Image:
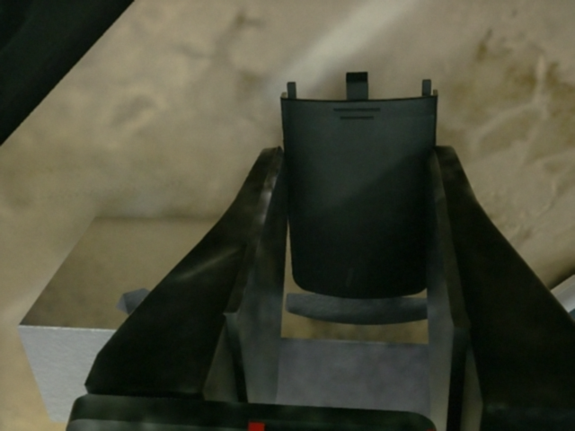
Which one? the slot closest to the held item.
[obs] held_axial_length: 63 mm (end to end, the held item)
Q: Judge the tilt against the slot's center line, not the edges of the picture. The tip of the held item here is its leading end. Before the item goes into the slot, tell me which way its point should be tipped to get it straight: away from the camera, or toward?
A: Away
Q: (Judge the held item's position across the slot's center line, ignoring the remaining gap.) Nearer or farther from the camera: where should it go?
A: nearer
